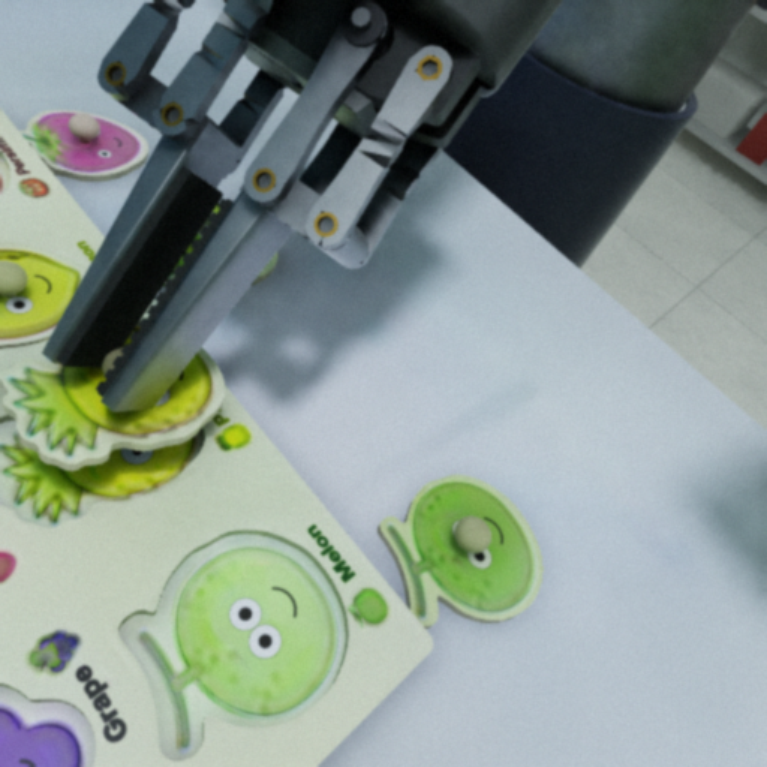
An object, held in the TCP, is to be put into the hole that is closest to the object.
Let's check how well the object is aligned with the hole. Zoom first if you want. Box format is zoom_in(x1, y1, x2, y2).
zoom_in(0, 210, 410, 620)
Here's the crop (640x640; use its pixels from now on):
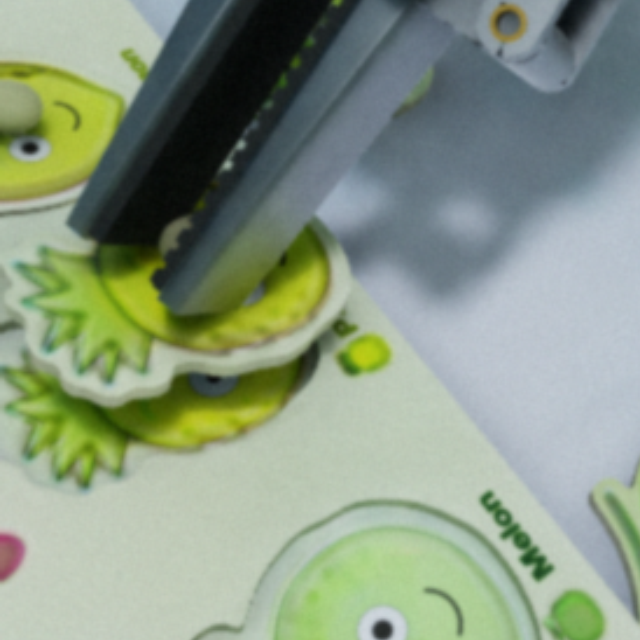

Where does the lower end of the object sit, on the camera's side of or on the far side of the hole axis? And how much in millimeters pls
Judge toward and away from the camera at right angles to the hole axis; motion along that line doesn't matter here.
far side, 6.5 mm

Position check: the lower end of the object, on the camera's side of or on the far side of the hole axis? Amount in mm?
far side, 6.5 mm

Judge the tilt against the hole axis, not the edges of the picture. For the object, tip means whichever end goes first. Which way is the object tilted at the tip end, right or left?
Left

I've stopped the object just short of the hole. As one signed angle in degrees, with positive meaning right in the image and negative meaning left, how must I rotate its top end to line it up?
-4°

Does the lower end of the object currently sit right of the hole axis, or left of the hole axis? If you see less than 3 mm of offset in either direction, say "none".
right

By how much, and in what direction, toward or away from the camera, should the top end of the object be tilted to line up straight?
4° toward the camera

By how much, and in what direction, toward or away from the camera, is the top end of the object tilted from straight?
4° away from the camera

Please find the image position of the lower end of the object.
(187,284)

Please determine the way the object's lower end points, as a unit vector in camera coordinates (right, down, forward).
[-0.37, 0.66, 0.66]

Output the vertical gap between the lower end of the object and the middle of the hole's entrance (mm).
14.3 mm

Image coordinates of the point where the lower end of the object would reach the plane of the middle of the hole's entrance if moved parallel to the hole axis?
(187,326)

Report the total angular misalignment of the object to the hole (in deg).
6 degrees
